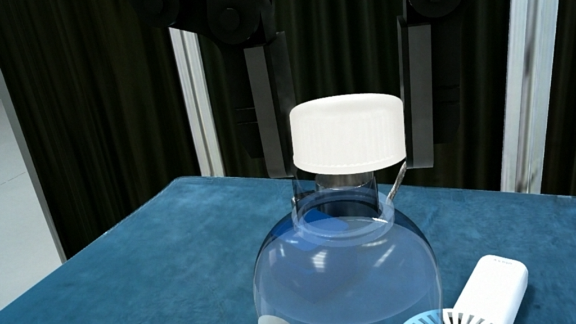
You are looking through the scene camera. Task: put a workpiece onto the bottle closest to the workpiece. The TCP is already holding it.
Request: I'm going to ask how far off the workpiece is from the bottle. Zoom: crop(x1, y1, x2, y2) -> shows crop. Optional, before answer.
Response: crop(220, 10, 460, 250)
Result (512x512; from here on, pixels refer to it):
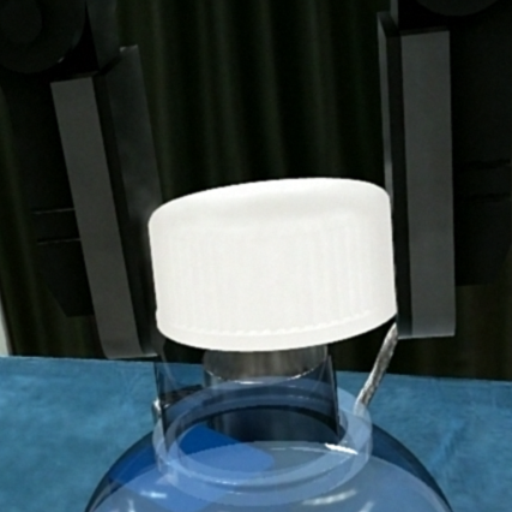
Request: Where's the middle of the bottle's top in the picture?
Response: (260, 424)
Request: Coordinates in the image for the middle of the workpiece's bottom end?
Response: (276, 311)
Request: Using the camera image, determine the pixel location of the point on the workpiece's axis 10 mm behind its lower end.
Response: (269, 237)
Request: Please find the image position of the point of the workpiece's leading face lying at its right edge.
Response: (398, 299)
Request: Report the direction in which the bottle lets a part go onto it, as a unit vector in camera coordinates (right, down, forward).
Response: [0.13, 0.91, 0.39]
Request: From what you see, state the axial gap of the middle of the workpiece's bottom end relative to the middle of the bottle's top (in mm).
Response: 19
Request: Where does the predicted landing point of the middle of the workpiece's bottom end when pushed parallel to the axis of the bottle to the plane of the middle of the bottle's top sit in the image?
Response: (287, 438)
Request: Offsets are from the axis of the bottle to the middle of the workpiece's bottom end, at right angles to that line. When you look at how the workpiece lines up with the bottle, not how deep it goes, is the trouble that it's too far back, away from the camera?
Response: No
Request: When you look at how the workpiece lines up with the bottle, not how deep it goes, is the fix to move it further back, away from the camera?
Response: Yes
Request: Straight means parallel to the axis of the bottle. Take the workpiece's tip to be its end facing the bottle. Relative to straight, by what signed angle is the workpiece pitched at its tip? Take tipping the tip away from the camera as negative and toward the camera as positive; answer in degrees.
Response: +6°
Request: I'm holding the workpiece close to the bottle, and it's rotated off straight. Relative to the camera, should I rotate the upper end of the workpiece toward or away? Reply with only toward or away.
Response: toward
